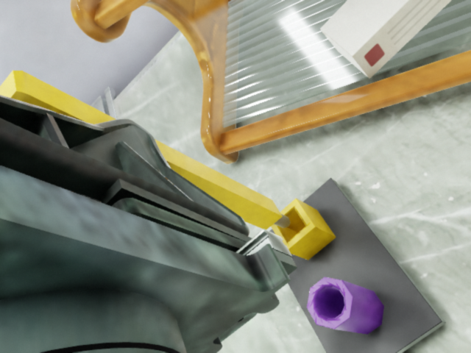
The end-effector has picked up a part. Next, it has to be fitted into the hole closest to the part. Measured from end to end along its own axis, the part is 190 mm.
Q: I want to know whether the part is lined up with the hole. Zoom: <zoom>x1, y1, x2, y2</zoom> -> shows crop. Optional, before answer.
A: <zoom>240, 160, 340, 260</zoom>
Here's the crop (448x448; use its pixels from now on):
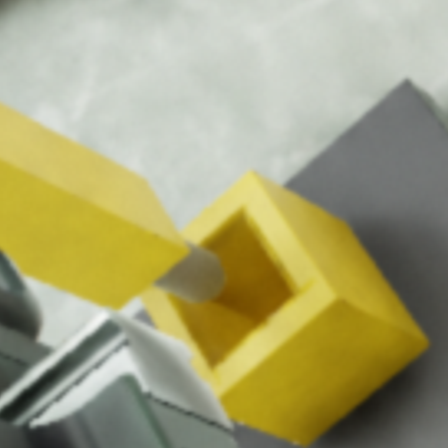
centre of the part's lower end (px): [209, 281]
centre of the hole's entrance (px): [227, 287]
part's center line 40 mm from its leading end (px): [60, 212]
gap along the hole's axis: 1.2 mm
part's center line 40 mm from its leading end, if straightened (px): [52, 207]
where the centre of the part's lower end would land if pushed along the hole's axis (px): [213, 283]
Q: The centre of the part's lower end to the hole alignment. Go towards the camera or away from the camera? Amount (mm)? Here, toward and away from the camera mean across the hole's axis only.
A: towards, 2.6 mm
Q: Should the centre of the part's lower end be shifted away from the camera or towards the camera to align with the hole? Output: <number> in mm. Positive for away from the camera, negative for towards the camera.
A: -2.6
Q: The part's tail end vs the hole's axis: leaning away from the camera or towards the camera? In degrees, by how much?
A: towards, 2°
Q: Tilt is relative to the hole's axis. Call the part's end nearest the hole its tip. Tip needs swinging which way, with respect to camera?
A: Toward the camera.
